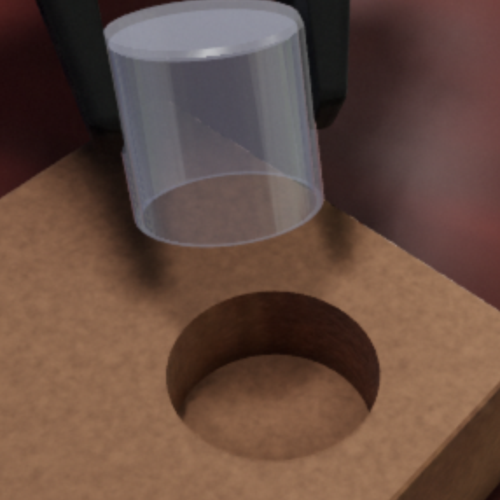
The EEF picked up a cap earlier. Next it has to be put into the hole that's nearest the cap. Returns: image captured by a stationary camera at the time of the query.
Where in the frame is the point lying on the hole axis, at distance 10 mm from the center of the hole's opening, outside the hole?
(274, 324)
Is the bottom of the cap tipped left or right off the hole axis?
right
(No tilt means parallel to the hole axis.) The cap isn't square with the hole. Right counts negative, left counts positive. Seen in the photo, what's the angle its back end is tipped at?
6°
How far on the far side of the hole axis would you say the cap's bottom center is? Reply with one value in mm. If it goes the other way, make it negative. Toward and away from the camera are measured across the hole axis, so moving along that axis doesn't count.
17.2
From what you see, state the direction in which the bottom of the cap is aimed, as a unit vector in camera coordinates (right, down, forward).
[0.03, 0.86, 0.50]
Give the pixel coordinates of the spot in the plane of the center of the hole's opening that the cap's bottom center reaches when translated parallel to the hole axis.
(233, 276)
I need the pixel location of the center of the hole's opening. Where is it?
(274, 371)
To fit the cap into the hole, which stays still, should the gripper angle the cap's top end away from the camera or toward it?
Angle the top end 22 degrees toward the camera.
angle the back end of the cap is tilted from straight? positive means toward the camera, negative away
-22°
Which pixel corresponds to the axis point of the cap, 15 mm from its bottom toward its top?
(214, 99)
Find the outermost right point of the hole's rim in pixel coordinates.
(380, 368)
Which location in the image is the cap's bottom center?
(230, 207)
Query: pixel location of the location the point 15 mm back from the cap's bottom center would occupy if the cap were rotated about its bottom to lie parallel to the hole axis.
(227, 121)
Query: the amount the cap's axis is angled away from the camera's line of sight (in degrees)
67
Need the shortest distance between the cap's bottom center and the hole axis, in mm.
18.0
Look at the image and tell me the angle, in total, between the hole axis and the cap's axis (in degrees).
23
